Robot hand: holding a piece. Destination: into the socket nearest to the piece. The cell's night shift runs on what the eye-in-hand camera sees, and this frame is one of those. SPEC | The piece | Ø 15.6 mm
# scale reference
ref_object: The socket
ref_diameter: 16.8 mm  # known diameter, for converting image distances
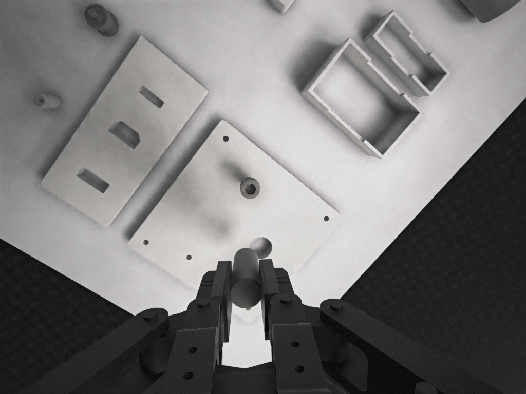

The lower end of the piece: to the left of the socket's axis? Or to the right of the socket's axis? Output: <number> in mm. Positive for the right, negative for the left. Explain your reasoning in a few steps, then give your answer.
Leading end at [246, 259], socket at [260, 248]
Gap along the axis ≈ 21.6 mm
Pushed straight in, it lands at [244, 245]
Its miss has a component of 15.0 px to the left
Scale that way ≈ 1.4 px/mm
Offset = 15.0 / 1.4 = 10.7 mm
Answer: -10.7
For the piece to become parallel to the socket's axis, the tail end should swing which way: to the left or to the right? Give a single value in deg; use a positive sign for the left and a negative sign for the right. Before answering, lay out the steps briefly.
Leading end at [246, 259]
30 mm back along its center line: [246, 277]
If it were straight, that would be at [248, 284]
The difference has a component of 1.3 px to the left
At about 1.84 px/mm, that's 1.3 / 1.84 = 0.7 mm
Its tail end leans asin(0.7 / 30) = 1° that way, so its leading end points to the right
Answer: -1
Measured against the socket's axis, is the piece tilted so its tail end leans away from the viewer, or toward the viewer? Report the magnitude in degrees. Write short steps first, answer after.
Leading end at [246, 259]
30 mm back along its center line: [246, 277]
If it were straight, that would be at [248, 284]
The difference has a component of 6.3 px toward the viewer
At about 1.64 px/mm, that's 6.3 / 1.64 = 3.8 mm
Its tail end leans asin(3.8 / 30) = 7° that way, so its leading end points away from the viewer
Answer: Toward, 7°
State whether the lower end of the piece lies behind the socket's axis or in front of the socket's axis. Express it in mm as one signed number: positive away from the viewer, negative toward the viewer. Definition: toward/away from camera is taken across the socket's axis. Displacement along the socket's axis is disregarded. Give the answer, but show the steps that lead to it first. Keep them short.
Leading end at [246, 259], socket at [260, 248]
Gap along the axis ≈ 21.6 mm
Pushed straight in, it lands at [244, 245]
Its miss has a component of 4.9 px toward the viewer
Scale that way ≈ 1.29 px/mm
Offset = 4.9 / 1.29 = 3.8 mm
Answer: -3.8
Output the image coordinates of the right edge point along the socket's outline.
[272, 246]
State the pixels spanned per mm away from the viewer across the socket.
1.3
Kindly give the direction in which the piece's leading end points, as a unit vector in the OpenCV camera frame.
[-0.06, -0.13, 0.99]
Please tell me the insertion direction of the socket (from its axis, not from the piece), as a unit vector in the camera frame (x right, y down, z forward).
[-0.10, -0.25, 0.96]
